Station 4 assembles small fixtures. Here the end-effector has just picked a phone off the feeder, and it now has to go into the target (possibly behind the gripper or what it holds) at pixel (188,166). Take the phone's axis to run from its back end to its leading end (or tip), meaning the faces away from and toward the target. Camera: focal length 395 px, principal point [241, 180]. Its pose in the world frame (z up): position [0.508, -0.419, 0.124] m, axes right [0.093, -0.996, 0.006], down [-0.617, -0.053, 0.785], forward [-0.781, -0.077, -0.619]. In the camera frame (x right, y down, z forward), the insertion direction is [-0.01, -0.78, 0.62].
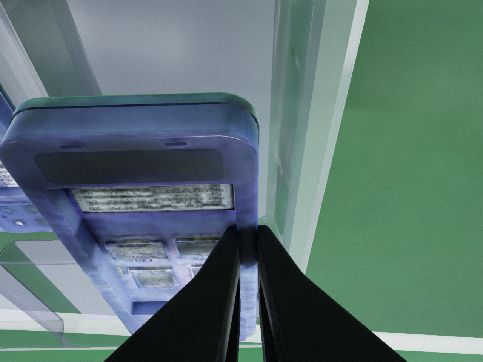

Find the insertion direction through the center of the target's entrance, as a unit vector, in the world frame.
[0.00, 0.00, -1.00]
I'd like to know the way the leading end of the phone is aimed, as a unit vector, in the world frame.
[-0.01, 0.01, -1.00]
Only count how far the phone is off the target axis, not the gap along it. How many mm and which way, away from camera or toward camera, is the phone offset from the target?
1.2 mm toward the camera.
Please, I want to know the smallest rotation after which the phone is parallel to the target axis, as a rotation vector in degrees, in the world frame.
[-1, 0, 0]
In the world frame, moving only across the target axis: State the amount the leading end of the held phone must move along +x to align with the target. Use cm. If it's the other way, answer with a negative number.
-0.11
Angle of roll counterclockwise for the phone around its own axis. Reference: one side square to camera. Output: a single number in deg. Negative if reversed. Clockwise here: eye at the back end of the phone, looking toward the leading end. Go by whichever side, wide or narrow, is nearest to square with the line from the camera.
10
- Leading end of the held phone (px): [183, 241]
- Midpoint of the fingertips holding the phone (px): [248, 241]
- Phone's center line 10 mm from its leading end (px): [181, 268]
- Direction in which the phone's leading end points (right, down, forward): [-0.02, -0.78, 0.62]
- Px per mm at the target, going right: 2.5
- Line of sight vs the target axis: 50°
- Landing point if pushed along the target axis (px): [190, 164]
